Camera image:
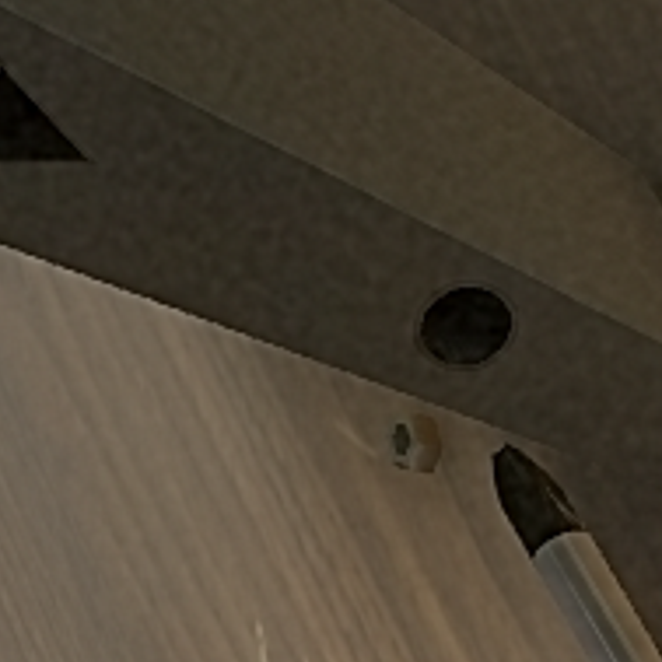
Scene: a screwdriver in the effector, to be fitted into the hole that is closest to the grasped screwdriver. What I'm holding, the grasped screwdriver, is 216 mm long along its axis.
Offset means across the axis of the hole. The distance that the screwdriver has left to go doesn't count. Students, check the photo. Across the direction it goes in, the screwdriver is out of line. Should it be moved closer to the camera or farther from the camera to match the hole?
Farther
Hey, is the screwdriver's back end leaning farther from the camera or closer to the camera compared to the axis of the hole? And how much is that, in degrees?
Farther, 9°
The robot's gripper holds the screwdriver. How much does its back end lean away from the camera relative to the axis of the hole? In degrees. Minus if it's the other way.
9
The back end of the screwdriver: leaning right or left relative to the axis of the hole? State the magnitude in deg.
Right, 1°
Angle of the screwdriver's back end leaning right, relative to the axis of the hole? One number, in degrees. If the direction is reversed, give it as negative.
1
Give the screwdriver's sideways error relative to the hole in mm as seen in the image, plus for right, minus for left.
-2.7 mm
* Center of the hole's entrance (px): (467, 327)
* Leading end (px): (505, 452)
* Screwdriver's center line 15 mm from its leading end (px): (583, 588)
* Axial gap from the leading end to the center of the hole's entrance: 19.8 mm
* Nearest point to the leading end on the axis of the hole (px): (551, 477)
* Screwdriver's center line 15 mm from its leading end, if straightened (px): (574, 576)
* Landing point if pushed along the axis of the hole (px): (418, 296)
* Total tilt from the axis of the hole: 9°
